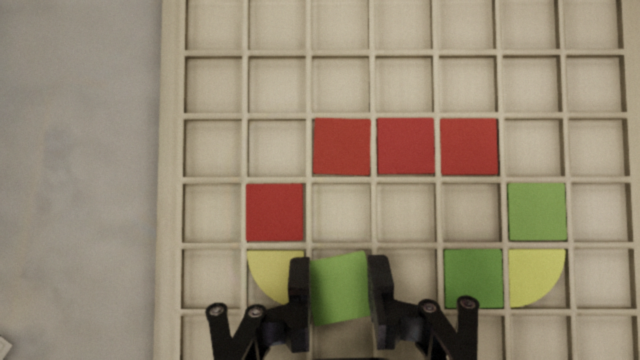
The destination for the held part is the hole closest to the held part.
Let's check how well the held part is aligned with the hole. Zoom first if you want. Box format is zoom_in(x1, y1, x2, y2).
zoom_in(290, 220, 410, 340)
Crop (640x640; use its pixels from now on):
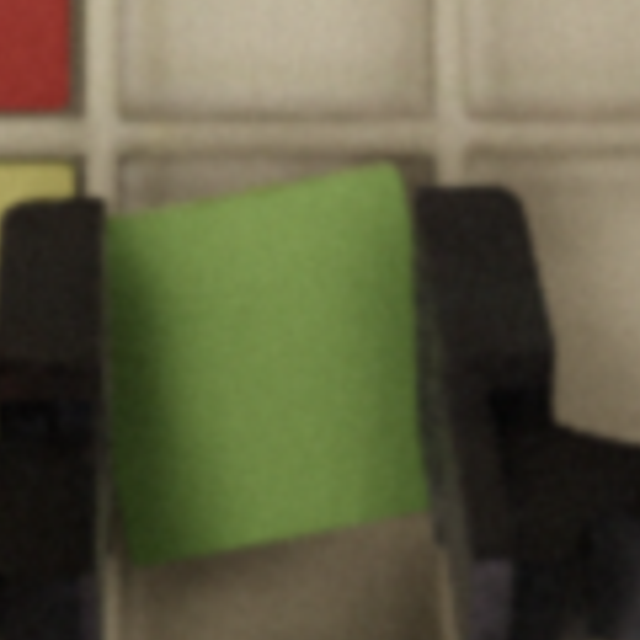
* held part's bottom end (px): [264, 357]
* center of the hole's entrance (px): [278, 314]
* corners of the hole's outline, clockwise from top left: [117, 153], [436, 152], [439, 476], [118, 477]
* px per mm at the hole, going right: 12.0
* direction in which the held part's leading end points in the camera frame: [0.01, 0.04, 1.00]
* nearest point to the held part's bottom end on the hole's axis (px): [287, 345]
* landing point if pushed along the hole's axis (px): [257, 324]

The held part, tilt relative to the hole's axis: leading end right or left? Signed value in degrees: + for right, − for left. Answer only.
0

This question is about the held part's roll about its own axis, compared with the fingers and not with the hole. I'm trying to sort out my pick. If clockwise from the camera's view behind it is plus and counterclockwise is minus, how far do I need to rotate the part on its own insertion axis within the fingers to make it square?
10°

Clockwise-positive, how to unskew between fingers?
+10°

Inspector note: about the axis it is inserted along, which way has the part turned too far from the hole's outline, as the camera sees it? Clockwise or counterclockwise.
counterclockwise

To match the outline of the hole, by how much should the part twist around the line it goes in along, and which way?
Clockwise, 11°.

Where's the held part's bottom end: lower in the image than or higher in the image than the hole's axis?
lower

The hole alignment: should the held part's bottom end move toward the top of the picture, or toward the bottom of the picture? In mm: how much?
up, 1 mm
